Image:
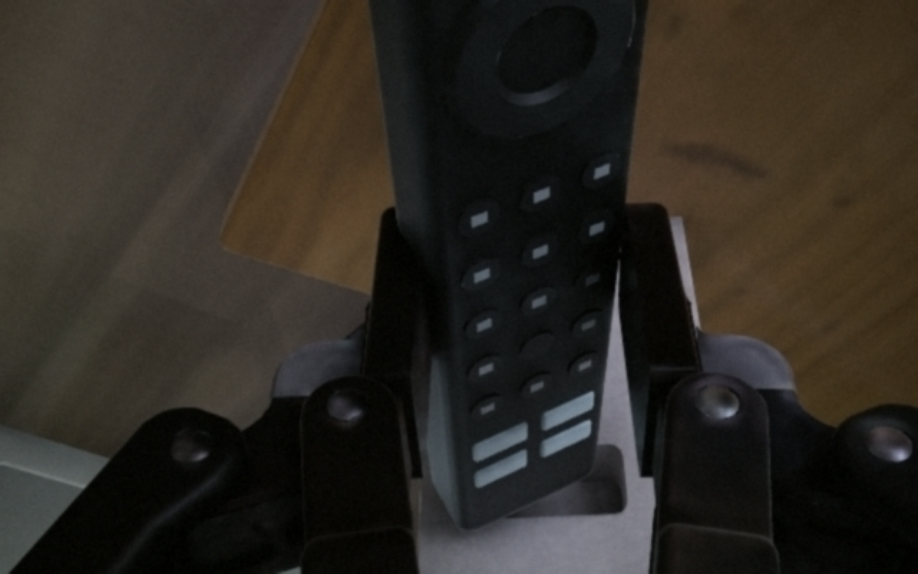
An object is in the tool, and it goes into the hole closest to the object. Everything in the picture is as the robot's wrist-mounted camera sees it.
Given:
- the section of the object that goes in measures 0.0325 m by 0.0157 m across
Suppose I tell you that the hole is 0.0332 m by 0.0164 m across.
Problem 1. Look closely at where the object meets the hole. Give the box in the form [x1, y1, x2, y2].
[210, 0, 730, 520]
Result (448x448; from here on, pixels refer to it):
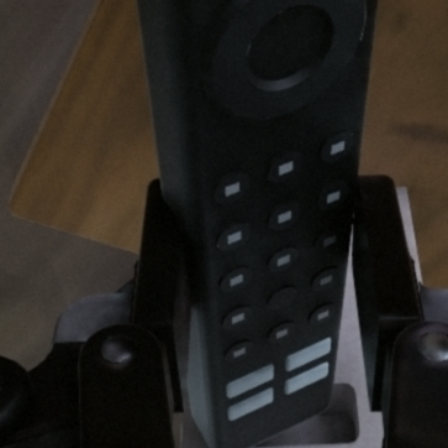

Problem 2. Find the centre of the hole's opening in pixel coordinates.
(289, 414)

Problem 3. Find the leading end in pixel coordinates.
(262, 413)

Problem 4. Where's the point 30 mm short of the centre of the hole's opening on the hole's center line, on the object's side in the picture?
(283, 348)

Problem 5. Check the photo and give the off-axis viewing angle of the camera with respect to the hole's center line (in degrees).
28

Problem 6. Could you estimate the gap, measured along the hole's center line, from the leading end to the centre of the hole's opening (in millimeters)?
1.4

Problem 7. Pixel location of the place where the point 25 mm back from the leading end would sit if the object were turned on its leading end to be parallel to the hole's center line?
(254, 359)

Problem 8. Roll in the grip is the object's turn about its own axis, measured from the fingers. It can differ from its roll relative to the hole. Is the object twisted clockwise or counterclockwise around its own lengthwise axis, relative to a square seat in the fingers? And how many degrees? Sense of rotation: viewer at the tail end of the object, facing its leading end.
28° counterclockwise

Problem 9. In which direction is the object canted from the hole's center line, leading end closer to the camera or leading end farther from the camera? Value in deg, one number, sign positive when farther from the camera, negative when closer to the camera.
1

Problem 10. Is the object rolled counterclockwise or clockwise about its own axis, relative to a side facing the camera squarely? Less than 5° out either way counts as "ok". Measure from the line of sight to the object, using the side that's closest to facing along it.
counterclockwise

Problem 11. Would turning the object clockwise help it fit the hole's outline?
Yes.

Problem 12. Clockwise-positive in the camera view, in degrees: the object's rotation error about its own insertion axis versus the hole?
-27°

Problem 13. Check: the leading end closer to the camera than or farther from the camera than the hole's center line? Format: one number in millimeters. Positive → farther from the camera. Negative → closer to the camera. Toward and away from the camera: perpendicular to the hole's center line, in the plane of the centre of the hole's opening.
0.4

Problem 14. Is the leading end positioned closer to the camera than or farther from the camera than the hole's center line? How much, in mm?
0.4 mm farther

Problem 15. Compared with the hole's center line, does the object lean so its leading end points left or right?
left

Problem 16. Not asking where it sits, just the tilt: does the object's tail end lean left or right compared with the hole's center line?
right
